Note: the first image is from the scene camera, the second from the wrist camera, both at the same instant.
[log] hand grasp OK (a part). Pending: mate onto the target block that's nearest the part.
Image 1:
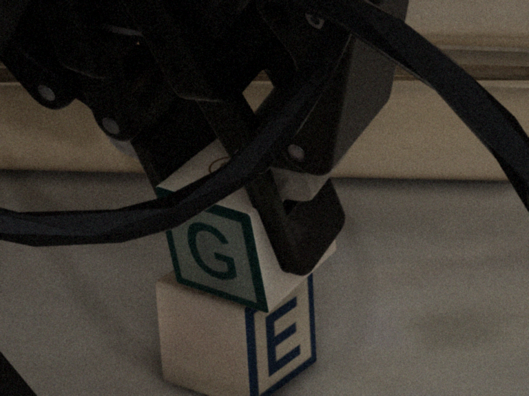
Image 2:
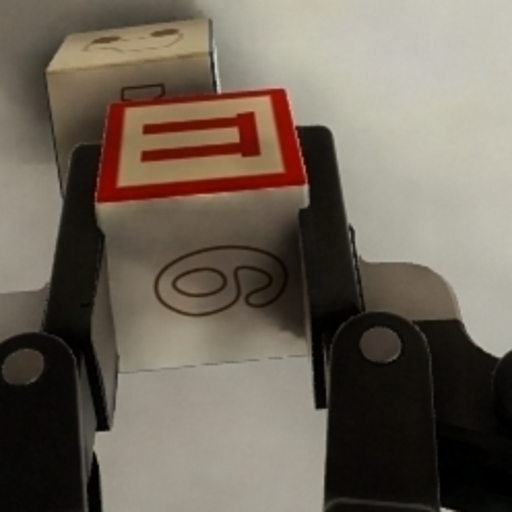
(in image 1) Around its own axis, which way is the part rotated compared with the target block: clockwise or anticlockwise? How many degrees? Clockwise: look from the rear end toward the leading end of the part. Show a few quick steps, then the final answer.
Across its leading end, its midline runs from [211, 252] to [304, 282]
Matched to the target block, that would run from [210, 253] to [305, 280]
So it's rolled about 3° clockwise
=> 3° clockwise
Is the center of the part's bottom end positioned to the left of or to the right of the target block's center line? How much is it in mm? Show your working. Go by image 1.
Leading end at [257, 267], target block at [233, 271]
Gap along the axis ≈ 6.0 mm
Pushed straight on, it lands at [258, 287]
Its miss has a component of 23.6 px to the right
Scale that way ≈ 3.88 px/mm
Offset = 23.6 / 3.88 = 6.1 mm
=> 6.1 mm right
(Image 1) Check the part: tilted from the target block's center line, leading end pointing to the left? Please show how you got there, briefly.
Leading end at [257, 267]
20 mm back along its center line: [244, 202]
If it were straight, that would be at [252, 195]
The difference has a component of 8.9 px to the left
At about 4.02 px/mm, that's 8.9 / 4.02 = 2.2 mm
Its rear end leans asin(2.2 / 20) = 6° that way, so its leading end points to the right
=> no
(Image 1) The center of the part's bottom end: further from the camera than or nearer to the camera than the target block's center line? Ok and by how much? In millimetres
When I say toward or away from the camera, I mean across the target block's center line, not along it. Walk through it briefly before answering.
Image 1: leading end at [257, 267], target block at [233, 271]
Image 2: leading end at [203, 171], target block at [138, 143]
Let g be the gap along the axis, d the offset away from image 1's camera, and s the offset to the right in image 1
s ≈ 6.1 mm
In image 1 it looks 0.7 mm out along the axis: 0.9 g + 0.45 d = 0.7
In image 2 it looks 12.0 mm across the axis (right is positive): -0.84 d + 0.55 s = 12.0
Solving: g = 5.9 mm, d = -10.3 mm
=> 10.3 mm nearer
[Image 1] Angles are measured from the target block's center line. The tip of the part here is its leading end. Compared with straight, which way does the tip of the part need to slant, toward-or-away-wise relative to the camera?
Toward the camera
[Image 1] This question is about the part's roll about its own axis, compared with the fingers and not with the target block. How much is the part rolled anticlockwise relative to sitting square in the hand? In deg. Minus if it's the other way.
0
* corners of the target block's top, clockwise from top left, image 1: [152, 281], [222, 237], [314, 261], [246, 308]
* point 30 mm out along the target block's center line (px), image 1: [226, 165]
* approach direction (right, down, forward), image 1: [0.05, 0.91, 0.41]
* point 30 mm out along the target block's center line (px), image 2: [124, 210]
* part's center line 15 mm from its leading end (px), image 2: [206, 222]
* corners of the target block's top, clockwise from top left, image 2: [40, 70], [213, 49], [233, 213], [64, 235]
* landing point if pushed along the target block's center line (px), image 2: [204, 159]
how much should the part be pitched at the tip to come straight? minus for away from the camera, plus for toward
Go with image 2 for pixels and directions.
-11°
